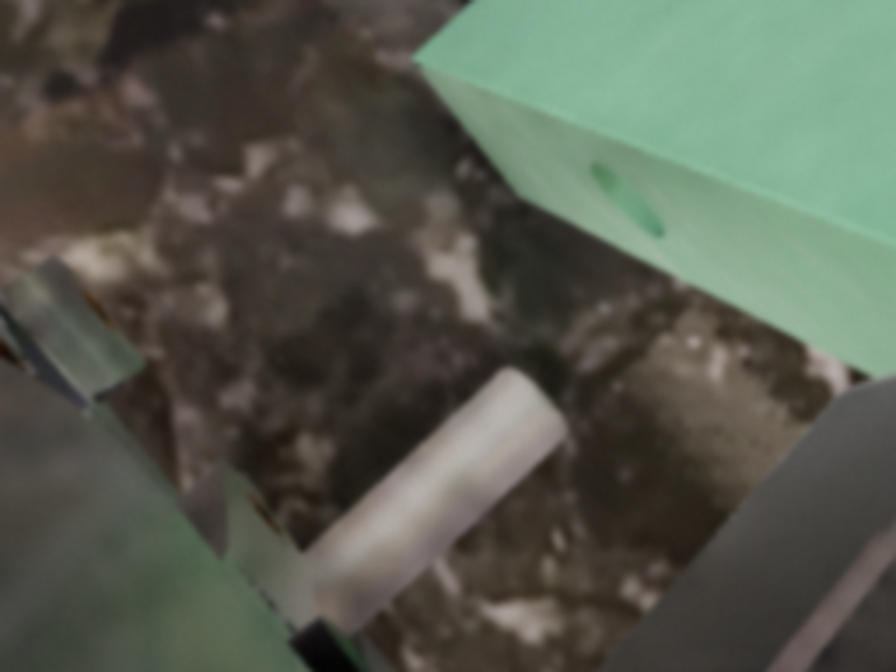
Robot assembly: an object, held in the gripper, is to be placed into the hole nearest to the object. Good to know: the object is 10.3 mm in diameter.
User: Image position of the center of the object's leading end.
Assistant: x=540, y=397

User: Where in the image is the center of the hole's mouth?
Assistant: x=627, y=200

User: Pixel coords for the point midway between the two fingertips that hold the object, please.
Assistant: x=255, y=656

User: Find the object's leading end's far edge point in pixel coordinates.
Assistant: x=535, y=400

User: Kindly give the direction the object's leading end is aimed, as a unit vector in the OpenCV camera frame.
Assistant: [0.75, -0.66, 0.12]

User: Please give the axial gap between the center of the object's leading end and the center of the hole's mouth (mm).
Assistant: 21

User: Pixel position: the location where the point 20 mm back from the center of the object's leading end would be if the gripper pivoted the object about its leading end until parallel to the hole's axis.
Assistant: x=414, y=519

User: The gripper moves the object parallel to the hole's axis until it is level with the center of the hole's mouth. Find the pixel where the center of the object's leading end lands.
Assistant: x=671, y=271

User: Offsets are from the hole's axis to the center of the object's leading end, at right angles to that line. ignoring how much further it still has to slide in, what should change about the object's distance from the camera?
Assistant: make it closer

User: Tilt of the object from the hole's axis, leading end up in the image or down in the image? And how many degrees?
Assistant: 1 degree down

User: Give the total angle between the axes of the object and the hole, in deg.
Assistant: 2
